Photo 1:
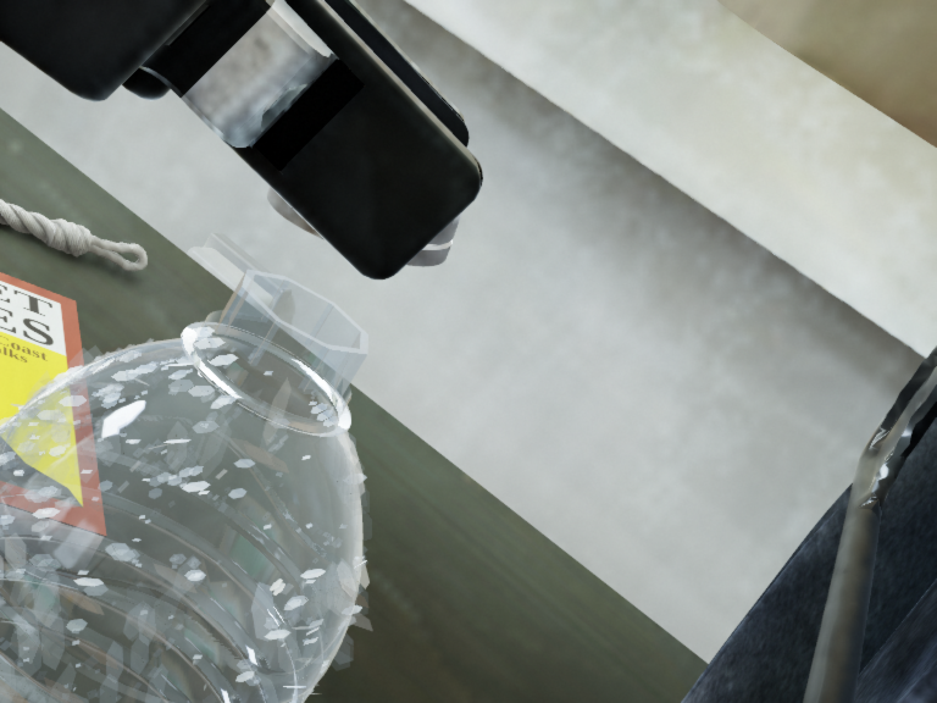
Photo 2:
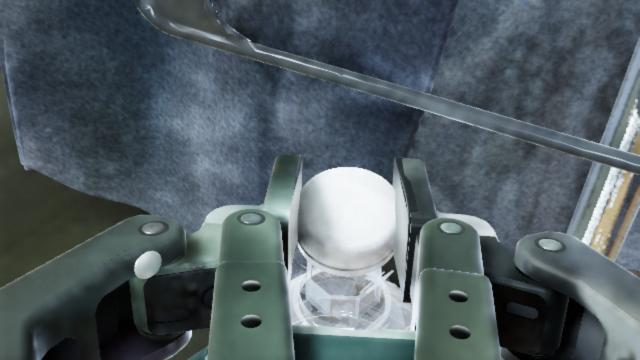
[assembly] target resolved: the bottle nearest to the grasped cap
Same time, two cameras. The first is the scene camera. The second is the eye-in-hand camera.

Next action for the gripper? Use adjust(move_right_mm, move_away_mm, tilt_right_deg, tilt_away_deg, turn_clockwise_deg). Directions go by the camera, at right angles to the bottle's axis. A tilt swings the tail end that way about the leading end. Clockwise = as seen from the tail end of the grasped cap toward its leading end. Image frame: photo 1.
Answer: adjust(0.1, 0.2, 11, 1, 0)
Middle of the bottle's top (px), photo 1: (307, 311)
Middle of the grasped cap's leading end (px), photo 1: (357, 226)
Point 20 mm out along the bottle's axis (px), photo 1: (372, 201)
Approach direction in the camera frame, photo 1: [-0.52, 0.81, 0.27]
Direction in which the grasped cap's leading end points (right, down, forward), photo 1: [-0.35, 0.89, 0.30]
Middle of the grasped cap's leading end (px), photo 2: (347, 231)
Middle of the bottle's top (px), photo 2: (343, 269)
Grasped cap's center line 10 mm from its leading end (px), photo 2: (348, 209)
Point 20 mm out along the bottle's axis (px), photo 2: (347, 219)
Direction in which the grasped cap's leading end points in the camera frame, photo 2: [0.00, 0.63, 0.77]
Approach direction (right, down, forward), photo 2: [-0.02, 0.77, 0.64]
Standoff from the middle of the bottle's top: 0.016 m
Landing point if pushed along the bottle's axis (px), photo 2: (344, 270)
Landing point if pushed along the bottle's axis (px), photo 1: (306, 311)
